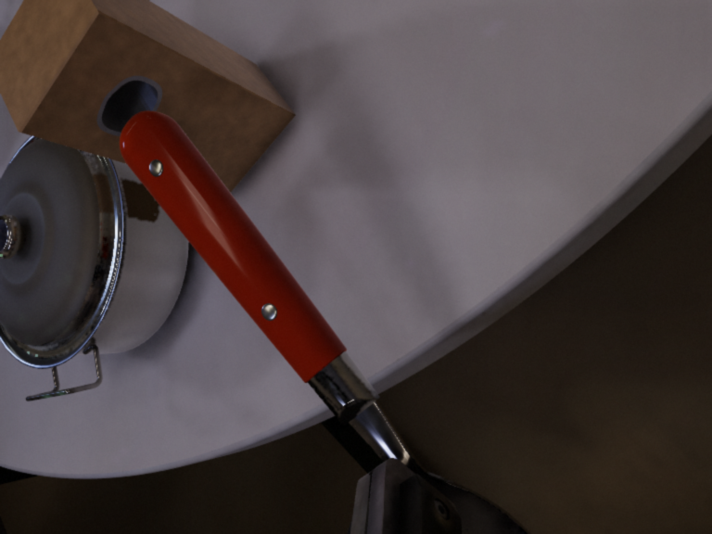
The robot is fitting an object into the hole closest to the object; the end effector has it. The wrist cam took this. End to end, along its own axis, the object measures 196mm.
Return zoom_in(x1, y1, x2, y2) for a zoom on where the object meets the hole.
zoom_in(10, 0, 320, 310)
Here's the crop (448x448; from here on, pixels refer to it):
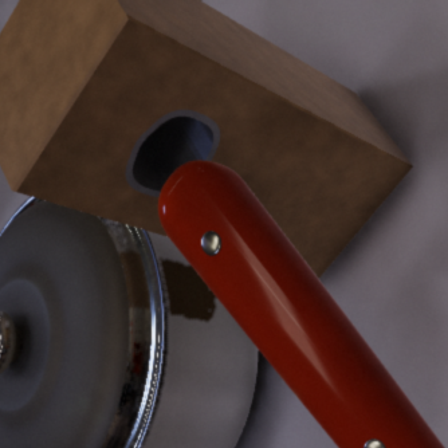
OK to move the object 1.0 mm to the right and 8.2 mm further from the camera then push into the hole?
No. Swing the object's back end 7° to the left and 16° nearer to the camera, pivoting on its leading end. Then make that move, and slide it straight in.
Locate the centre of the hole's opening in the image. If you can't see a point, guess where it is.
(173, 155)
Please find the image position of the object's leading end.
(178, 174)
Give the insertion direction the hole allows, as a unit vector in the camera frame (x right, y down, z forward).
[-0.53, -0.73, 0.42]
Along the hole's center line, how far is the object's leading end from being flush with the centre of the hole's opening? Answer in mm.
14.3 mm
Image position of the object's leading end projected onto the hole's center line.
(199, 198)
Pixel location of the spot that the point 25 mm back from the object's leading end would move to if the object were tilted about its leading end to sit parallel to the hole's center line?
(230, 260)
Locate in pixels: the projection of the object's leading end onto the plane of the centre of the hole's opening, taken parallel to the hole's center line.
(151, 129)
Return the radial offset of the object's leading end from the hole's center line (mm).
8.3
